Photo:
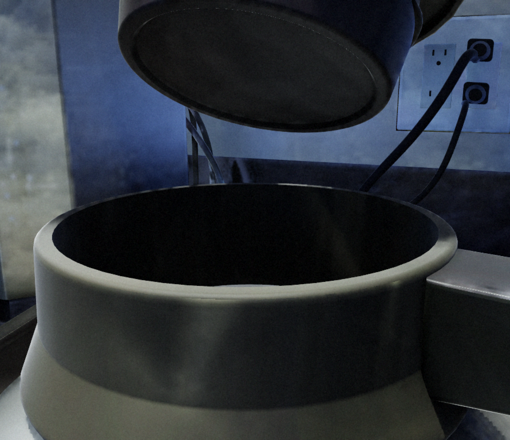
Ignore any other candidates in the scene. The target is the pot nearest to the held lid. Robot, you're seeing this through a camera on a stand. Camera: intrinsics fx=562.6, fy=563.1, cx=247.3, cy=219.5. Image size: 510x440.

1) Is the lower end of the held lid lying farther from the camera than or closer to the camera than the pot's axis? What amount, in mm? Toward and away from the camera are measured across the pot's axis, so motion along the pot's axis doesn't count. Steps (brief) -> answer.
Bottom at (252, 80), pot at (245, 219)
Gap along the axis ≈ 33.7 mm
Pushed straight in, it lands at (253, 219)
Its miss has a component of 0.1 px farther from the camera
Scale that way ≈ 1.01 px/mm
Offset = 0.1 / 1.01 = 0.1 mm
Answer: Farther, 0.1 mm
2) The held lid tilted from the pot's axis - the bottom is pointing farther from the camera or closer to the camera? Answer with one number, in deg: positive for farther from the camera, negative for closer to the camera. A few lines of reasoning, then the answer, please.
If it were straight, the held lid would be seen about 89° from end-on
It's seen about 114° from end-on
Its rear end leans 114 - 89 = 25° farther from the camera, so its bottom points closer to the camera
Answer: -25
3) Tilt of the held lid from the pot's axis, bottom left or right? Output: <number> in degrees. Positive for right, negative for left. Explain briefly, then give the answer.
Bottom at (252, 80)
10 mm back along its center line: (260, 42)
If it were straight, that would be at (252, 36)
The difference has a component of 8.8 px right
At about 4.26 px/mm, that's 8.8 / 4.26 = 2.1 mm
Its rear end leans asin(2.1 / 10) = 12° that way, so its bottom points left
Answer: -12
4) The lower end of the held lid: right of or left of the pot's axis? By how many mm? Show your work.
Bottom at (252, 80), pot at (245, 219)
Gap along the axis ≈ 33.7 mm
Pushed straight in, it lands at (253, 219)
Its miss has a component of 7.8 px right
Scale that way ≈ 3.99 px/mm
Offset = 7.8 / 3.99 = 2.0 mm
Answer: Right, 2.0 mm
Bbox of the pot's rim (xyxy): [52, 184, 437, 287]
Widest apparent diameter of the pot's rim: 385 px
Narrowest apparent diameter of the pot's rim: 103 px
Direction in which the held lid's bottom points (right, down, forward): [-0.20, 0.96, -0.19]
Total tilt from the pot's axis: 28°
